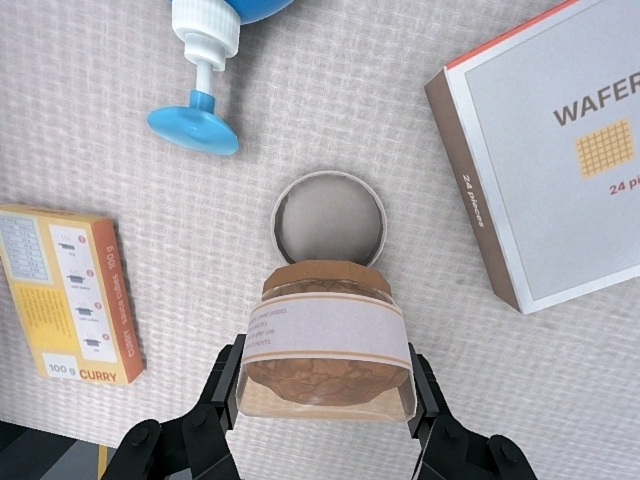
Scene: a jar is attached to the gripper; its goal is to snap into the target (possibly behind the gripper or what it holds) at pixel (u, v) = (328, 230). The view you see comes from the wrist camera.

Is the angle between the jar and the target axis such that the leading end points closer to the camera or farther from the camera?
closer

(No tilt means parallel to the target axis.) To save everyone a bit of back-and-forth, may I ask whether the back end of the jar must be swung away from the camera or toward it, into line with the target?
Toward

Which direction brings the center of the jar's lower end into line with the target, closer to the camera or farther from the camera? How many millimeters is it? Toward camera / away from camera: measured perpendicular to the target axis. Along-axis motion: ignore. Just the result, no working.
31.3 mm closer

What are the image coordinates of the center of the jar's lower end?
(326, 291)

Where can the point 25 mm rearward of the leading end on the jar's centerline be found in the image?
(325, 333)

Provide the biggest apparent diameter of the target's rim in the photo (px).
109

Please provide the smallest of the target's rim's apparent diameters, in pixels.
106

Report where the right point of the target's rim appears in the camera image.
(383, 233)

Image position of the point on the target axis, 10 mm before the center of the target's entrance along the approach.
(327, 233)

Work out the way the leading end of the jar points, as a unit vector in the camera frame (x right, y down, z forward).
[0.03, -0.81, 0.59]

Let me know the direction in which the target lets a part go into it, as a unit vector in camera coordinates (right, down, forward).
[0.05, -0.26, 0.96]

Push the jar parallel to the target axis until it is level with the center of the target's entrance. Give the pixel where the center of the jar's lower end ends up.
(327, 271)

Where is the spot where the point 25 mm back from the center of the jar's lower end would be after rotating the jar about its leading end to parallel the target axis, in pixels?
(325, 313)
